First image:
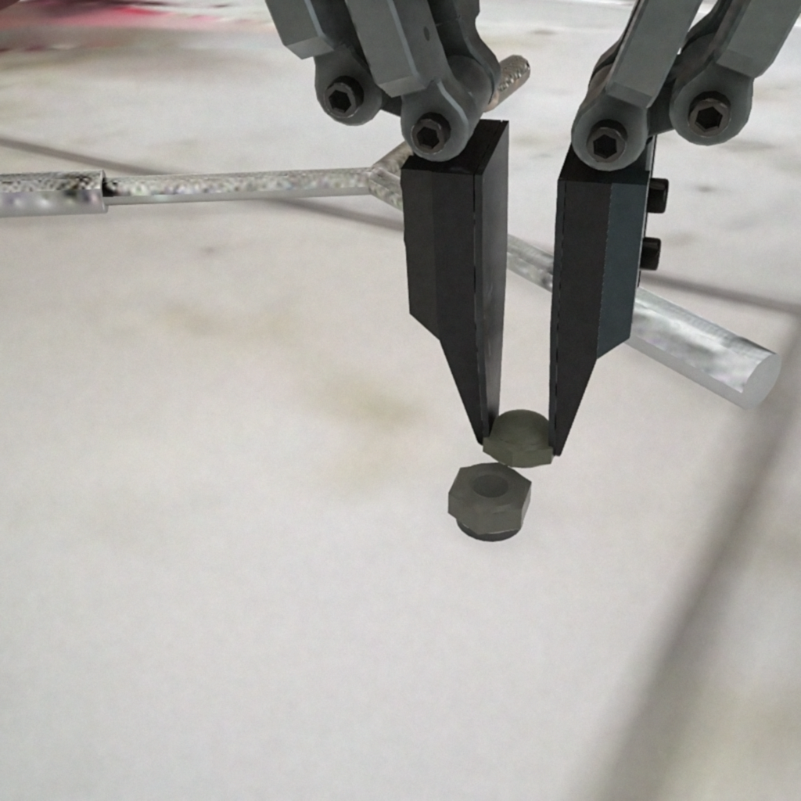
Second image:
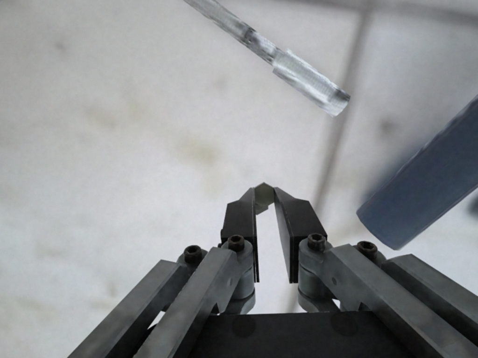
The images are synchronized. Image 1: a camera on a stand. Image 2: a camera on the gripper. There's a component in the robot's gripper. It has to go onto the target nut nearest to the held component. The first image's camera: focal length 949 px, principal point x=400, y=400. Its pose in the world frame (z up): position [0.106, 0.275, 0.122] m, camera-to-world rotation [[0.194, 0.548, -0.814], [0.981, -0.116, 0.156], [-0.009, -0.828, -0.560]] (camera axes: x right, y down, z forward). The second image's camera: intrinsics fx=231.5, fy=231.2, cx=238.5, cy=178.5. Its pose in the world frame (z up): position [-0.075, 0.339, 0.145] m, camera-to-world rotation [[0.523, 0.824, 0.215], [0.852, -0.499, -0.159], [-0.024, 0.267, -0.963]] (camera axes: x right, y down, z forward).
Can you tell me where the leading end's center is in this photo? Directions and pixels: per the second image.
x=263, y=194
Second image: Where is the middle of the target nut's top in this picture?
x=257, y=203
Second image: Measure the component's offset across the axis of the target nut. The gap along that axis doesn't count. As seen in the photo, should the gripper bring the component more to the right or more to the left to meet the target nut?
It should bring it more to the left.
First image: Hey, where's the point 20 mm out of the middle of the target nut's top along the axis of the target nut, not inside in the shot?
x=495, y=394
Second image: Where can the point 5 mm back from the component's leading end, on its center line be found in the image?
x=264, y=195
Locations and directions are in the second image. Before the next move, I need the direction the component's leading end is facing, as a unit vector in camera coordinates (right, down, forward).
[0.05, -0.15, 0.99]
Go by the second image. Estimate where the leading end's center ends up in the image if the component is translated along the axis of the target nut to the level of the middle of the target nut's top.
x=263, y=192
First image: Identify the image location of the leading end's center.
x=520, y=451
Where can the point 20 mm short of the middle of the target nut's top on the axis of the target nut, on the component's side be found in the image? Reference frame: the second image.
x=259, y=217
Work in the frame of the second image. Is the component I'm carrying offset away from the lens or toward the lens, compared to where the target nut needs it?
It's offset toward the lens.
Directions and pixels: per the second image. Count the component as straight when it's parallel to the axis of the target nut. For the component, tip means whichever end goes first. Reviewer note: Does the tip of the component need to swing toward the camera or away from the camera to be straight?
The tip needs to swing 7.1° toward the camera.
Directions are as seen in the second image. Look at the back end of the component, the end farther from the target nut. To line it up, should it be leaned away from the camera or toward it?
Away
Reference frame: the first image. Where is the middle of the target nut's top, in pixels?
x=490, y=483
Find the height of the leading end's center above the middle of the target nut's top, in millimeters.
3
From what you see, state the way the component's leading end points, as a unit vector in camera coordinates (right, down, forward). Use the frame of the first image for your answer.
[-0.01, 0.89, 0.45]
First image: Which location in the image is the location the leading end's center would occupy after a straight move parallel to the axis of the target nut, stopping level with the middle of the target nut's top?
x=519, y=464
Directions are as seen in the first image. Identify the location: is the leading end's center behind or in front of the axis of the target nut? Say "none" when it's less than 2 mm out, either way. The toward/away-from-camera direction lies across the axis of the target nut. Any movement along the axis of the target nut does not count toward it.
behind
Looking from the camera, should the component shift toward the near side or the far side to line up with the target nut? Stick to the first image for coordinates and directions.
Near side
